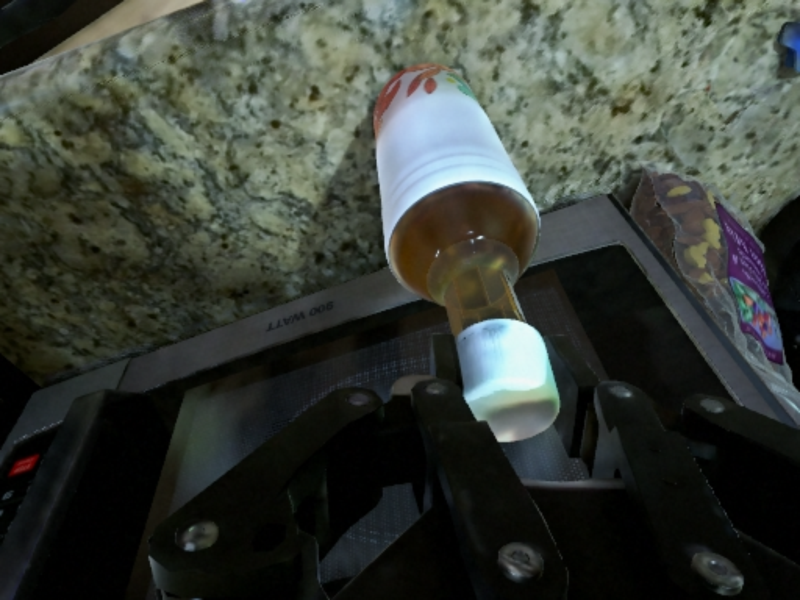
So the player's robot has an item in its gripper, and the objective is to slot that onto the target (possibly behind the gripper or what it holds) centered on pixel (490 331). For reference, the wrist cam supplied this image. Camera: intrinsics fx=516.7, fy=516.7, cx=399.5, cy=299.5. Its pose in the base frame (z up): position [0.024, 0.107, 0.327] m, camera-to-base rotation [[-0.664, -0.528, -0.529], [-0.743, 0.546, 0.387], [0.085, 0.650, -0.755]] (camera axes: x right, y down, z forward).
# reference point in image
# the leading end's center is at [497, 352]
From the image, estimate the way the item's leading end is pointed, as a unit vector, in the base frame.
[-0.07, -0.09, -0.99]
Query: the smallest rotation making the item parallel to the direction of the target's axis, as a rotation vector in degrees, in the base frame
[5, -4, 0]
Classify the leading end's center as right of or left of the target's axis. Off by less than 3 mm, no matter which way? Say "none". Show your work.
Leading end at [497, 352], target at [490, 331]
Gap along the axis ≈ 9.6 mm
Pushed straight on, it lands at [490, 331]
Its miss has a component of 0.2 px right
Scale that way ≈ 3.01 px/mm
Offset = 0.2 / 3.01 = 0.1 mm
Answer: none
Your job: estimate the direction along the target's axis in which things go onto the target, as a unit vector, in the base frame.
[0.00, 0.00, -1.00]
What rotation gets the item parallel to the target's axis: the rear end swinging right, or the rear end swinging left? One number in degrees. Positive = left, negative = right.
-6
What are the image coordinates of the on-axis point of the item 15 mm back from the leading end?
[502, 389]
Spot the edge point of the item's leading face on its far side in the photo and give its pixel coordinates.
[506, 382]
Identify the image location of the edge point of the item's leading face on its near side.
[487, 319]
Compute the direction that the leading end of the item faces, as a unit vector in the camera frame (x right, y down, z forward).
[0.03, -0.66, 0.75]
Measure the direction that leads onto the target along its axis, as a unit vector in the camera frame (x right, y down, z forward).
[-0.08, -0.65, 0.76]
